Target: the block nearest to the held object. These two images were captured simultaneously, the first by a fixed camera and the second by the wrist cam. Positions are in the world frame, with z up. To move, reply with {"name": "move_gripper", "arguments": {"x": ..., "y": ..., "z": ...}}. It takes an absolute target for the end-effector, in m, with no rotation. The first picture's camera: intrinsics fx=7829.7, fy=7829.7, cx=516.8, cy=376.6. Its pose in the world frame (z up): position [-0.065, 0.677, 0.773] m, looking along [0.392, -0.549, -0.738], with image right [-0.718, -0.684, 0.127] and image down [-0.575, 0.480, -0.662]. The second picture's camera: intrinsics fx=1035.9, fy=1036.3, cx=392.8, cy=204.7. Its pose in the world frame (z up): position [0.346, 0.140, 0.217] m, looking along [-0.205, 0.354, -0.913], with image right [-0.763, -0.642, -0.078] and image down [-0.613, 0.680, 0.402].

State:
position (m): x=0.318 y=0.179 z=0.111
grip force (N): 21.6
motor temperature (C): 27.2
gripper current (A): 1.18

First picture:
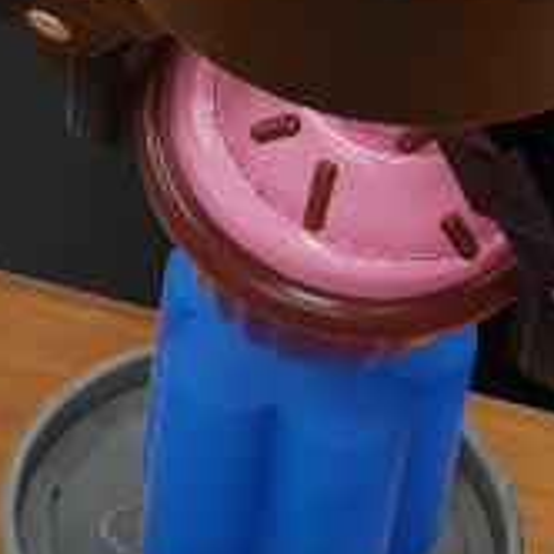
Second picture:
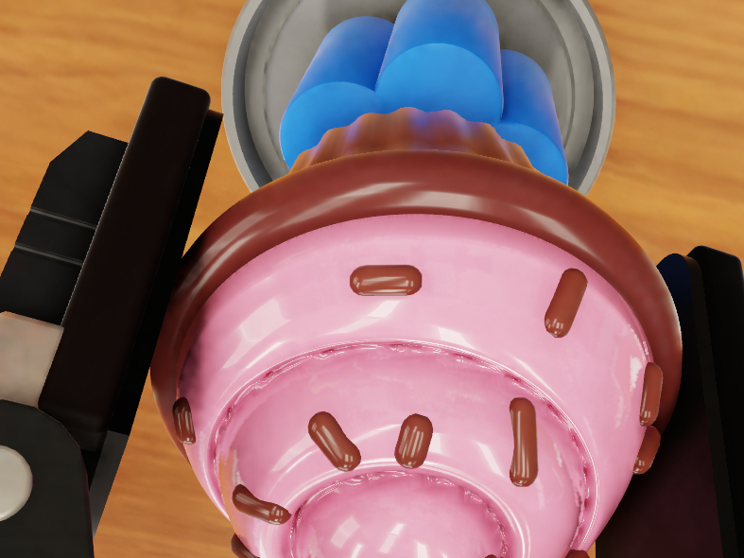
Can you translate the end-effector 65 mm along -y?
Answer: {"name": "move_gripper", "arguments": {"x": 0.318, "y": 0.114, "z": 0.111}}
